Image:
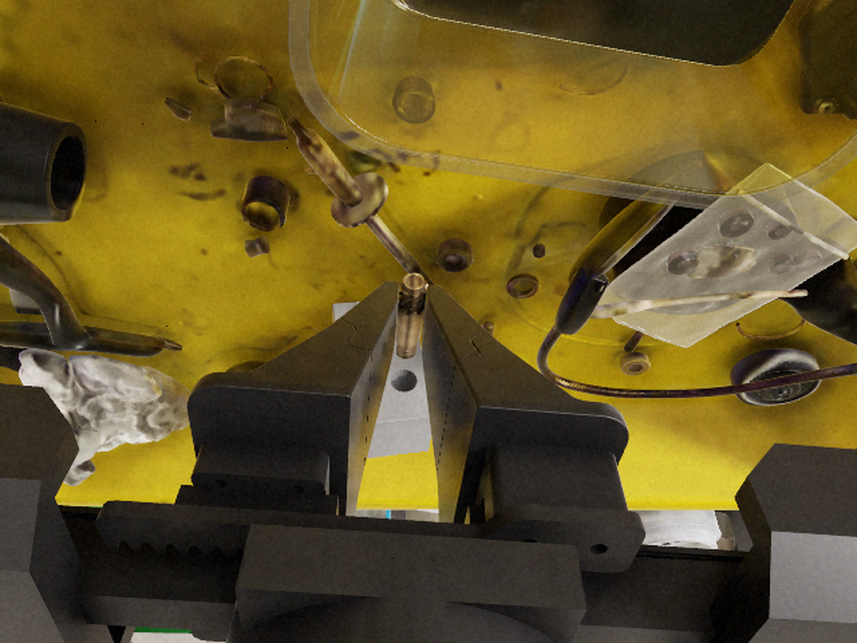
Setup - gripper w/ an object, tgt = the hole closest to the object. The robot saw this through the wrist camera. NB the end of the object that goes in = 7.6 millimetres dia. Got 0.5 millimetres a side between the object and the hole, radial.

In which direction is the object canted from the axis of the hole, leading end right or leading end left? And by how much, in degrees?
left, 1 degree

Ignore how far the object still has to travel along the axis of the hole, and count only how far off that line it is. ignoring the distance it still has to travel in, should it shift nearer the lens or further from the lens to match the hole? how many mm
nearer the lens, 3.2 mm

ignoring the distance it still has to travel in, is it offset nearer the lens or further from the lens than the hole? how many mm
further from the lens, 3.2 mm
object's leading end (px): (405, 349)
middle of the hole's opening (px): (403, 380)
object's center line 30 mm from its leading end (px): (413, 288)
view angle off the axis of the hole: 33 degrees
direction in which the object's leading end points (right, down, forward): [-0.10, 0.60, 0.80]
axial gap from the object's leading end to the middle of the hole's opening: 12.4 mm
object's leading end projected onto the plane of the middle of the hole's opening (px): (403, 371)
